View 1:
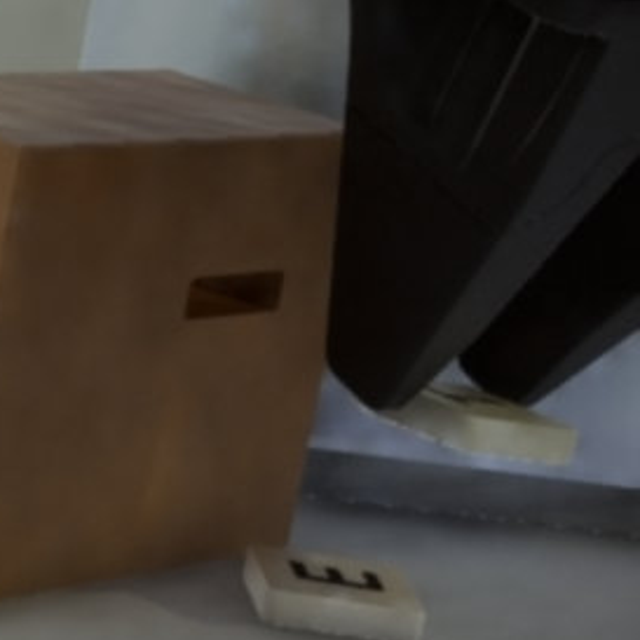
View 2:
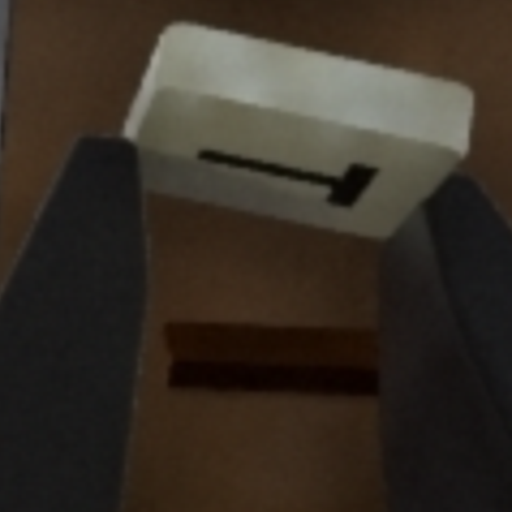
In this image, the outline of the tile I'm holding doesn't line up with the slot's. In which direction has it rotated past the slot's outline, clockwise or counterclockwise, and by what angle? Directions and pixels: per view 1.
Clockwise, 6°.
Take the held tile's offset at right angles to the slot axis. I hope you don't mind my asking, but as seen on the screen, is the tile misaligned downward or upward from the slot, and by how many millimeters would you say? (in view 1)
Downward, 4.6 mm
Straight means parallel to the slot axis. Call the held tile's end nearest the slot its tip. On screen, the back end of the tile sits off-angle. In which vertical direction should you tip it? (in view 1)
Up
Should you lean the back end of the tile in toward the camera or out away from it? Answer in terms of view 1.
away
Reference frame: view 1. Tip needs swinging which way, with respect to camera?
Toward the camera.
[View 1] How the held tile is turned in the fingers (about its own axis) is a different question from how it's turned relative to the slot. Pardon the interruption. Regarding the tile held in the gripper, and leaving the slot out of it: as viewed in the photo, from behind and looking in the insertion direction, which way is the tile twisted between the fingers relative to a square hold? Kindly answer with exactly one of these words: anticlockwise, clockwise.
clockwise
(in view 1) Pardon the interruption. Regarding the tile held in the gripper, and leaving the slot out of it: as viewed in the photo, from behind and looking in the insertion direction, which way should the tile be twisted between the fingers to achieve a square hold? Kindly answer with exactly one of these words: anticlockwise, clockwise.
anticlockwise
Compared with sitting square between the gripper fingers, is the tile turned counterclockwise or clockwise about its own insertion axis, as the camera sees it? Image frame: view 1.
Clockwise
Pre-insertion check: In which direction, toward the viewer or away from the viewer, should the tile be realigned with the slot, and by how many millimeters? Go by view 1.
Toward the viewer, 3.5 mm
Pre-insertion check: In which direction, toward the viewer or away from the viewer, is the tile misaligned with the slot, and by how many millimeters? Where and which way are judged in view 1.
Away from the viewer, 3.5 mm
